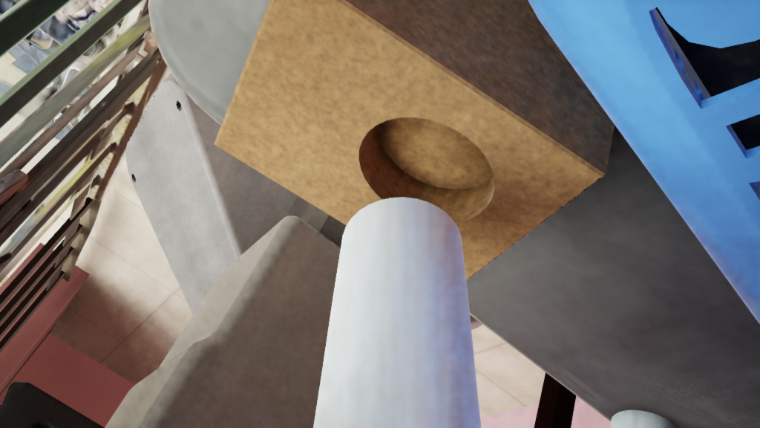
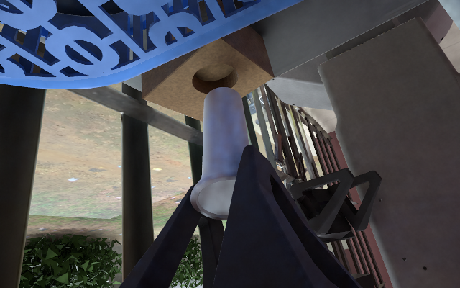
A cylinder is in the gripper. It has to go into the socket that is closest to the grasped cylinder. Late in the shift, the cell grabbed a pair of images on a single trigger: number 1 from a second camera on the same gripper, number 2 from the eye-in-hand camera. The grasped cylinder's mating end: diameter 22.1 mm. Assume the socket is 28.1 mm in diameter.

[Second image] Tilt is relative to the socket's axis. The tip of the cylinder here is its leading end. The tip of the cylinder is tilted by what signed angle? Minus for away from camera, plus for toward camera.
-21.2°
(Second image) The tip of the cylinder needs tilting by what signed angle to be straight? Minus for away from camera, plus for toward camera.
+21.2°
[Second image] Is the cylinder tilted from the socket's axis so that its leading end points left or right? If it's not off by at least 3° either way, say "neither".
right
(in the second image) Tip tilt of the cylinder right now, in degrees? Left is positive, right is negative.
-4.2°
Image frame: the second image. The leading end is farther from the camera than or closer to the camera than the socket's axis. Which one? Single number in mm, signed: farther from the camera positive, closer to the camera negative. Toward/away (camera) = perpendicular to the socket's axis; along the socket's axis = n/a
-0.1
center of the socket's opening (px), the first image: (424,174)
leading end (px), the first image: (401,244)
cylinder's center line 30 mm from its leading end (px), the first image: (398,372)
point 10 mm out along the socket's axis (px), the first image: (409,209)
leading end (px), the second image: (223,103)
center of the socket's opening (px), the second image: (215,80)
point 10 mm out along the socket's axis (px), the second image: (217,93)
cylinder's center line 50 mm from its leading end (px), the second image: (227,169)
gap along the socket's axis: 17.2 mm
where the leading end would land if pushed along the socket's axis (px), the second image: (218,79)
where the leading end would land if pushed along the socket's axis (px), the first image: (429,181)
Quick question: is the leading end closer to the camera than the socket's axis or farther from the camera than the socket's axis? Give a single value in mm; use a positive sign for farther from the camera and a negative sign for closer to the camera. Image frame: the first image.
1.5
